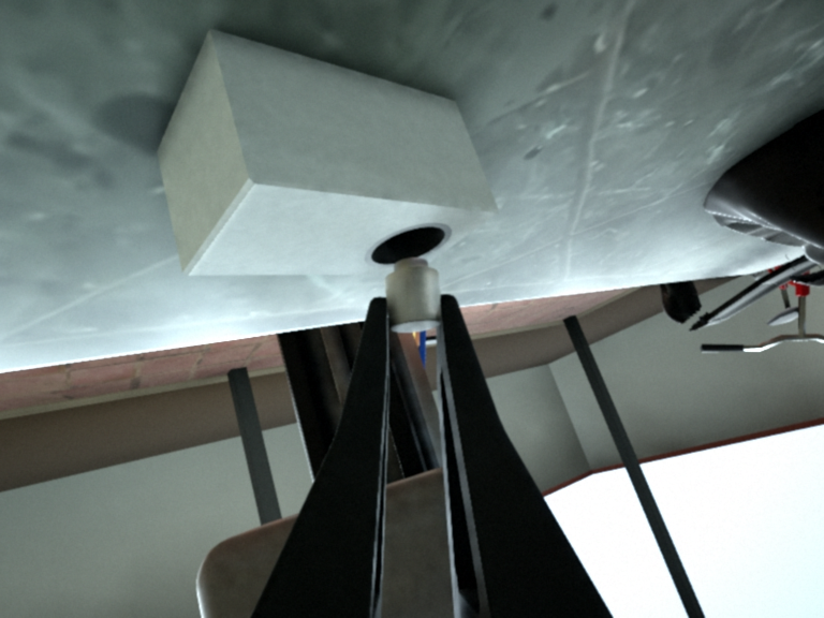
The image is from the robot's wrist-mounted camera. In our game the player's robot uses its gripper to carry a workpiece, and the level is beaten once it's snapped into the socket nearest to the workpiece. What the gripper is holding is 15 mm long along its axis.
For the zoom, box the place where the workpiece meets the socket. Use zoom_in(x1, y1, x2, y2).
zoom_in(340, 200, 490, 350)
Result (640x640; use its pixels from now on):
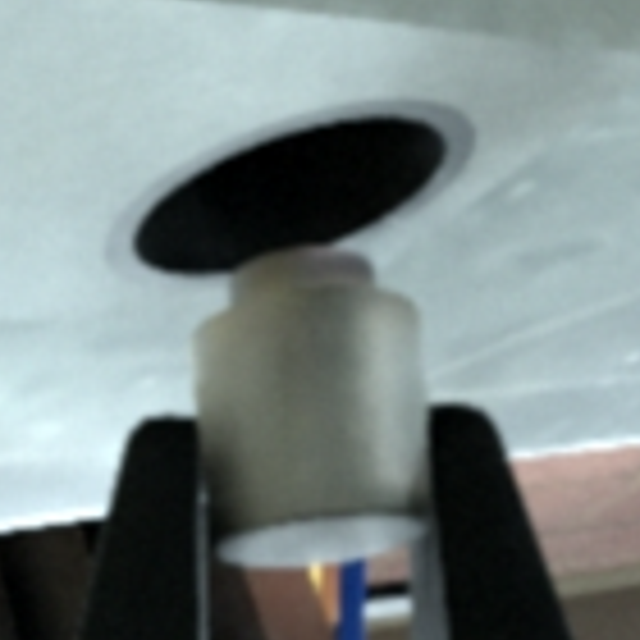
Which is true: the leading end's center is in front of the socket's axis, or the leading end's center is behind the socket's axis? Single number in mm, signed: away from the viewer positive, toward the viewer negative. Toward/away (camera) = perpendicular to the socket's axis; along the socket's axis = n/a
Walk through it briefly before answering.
Leading end at (299, 270), socket at (290, 200)
Gap along the axis ≈ 1.3 mm
Pushed straight in, it lands at (291, 248)
Its miss has a component of 45.5 px away from the viewer
Scale that way ≈ 7.1 px/mm
Offset = 45.5 / 7.1 = 6.4 mm
Answer: 6.4
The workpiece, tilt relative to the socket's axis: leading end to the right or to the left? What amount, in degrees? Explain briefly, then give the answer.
Leading end at (299, 270)
10 mm back along its center line: (320, 454)
If it were straight, that would be at (358, 445)
The difference has a component of 38.1 px to the left
At about 19.56 px/mm, that's 38.1 / 19.56 = 1.9 mm
Its tail end leans asin(1.9 / 10) = 11° that way, so its leading end points to the right
Answer: right, 11 deg
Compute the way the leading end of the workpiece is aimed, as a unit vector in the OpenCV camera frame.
[-0.11, -0.96, 0.26]
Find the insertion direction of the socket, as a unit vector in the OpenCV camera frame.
[-0.30, -0.92, 0.26]
